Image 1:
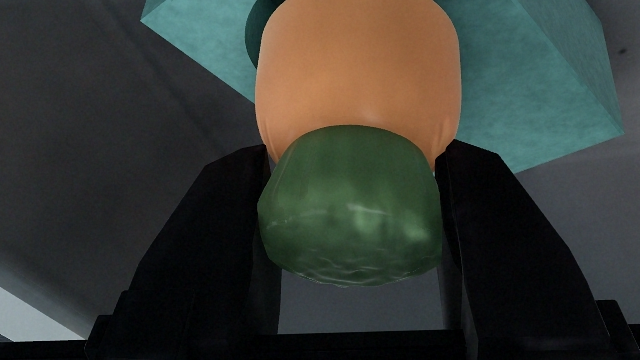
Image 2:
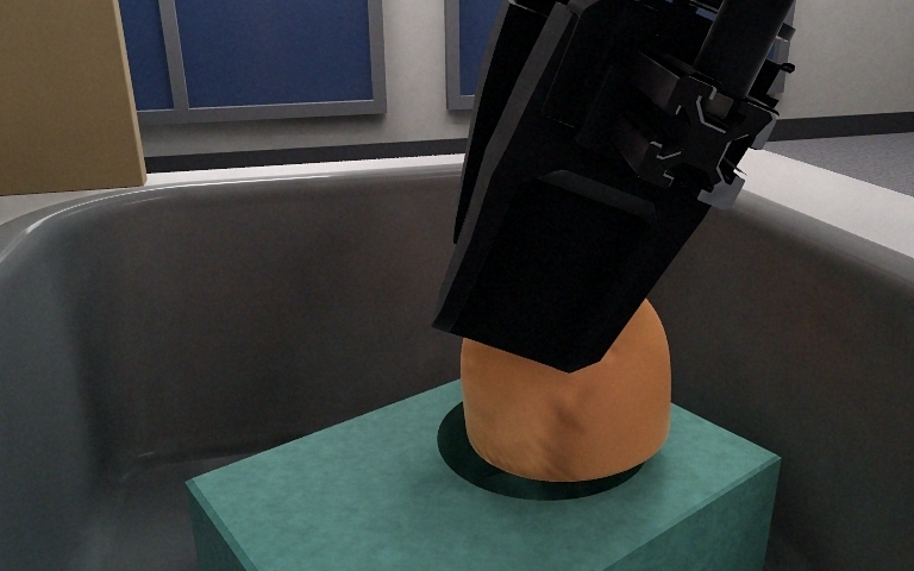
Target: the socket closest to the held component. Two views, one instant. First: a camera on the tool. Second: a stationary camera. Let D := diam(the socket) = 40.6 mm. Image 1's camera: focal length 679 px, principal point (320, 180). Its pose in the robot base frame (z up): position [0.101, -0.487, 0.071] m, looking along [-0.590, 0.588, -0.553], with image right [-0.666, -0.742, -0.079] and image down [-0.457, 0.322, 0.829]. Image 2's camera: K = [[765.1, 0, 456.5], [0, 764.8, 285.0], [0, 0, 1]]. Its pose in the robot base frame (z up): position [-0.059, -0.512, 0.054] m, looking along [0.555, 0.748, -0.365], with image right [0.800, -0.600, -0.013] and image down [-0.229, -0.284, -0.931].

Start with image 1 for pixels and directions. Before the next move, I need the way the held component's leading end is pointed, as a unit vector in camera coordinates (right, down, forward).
[0.07, -0.87, 0.49]
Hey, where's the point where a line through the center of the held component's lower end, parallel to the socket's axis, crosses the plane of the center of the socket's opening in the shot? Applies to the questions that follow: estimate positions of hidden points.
(361, 32)
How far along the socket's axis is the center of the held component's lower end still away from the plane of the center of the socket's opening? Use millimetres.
4.7 mm
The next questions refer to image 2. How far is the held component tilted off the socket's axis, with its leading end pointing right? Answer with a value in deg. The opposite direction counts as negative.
+4
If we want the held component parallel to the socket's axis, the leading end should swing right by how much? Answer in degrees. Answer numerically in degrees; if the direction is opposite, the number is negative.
-4
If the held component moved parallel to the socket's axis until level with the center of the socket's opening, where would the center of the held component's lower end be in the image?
(564, 444)
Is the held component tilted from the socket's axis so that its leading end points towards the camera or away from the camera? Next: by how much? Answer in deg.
Away, 1°
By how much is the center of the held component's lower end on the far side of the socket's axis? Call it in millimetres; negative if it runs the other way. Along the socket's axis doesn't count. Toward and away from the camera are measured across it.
-2.7
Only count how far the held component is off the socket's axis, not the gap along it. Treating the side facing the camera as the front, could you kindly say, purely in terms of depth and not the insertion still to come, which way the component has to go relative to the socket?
Toward the back
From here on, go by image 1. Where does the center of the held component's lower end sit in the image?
(360, 49)
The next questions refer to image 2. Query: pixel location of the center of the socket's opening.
(540, 435)
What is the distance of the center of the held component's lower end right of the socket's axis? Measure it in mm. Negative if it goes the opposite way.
+4.4
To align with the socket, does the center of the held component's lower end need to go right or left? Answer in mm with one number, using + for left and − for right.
+4.4
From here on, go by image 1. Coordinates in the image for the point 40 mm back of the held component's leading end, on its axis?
(350, 240)
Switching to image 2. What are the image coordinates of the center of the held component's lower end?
(564, 422)
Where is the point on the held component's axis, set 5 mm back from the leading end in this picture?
(564, 399)
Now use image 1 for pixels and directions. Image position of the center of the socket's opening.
(345, 46)
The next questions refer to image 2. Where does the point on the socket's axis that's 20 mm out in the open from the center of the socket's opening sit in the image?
(543, 341)
